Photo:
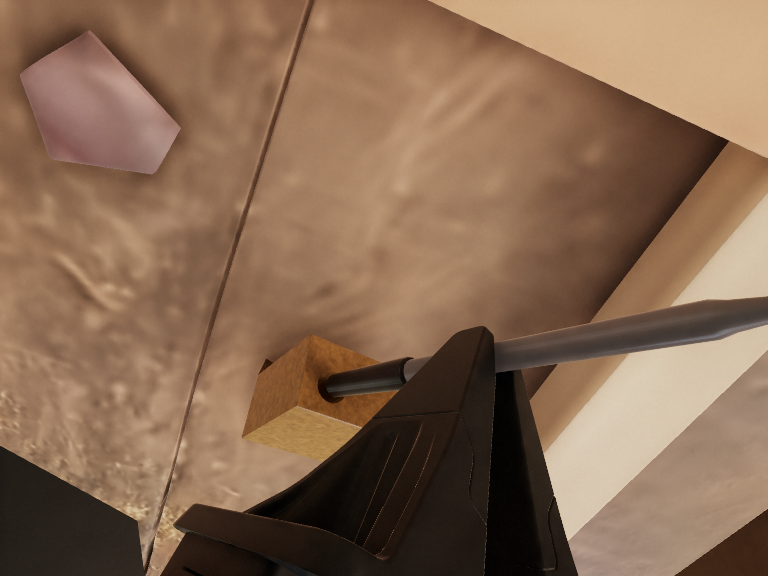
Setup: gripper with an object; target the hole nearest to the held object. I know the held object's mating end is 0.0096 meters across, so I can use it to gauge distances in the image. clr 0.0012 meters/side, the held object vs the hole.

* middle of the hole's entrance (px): [332, 387]
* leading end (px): [333, 385]
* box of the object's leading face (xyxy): [323, 374, 342, 397]
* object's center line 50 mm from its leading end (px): [427, 369]
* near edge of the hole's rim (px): [319, 394]
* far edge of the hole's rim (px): [343, 380]
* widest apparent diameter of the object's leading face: 23 px
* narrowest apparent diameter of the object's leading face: 19 px
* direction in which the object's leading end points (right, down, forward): [-0.63, 0.24, 0.74]
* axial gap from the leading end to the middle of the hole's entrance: 1.6 mm
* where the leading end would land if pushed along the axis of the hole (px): [331, 387]
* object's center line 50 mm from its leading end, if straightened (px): [417, 336]
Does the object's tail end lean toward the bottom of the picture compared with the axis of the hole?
yes
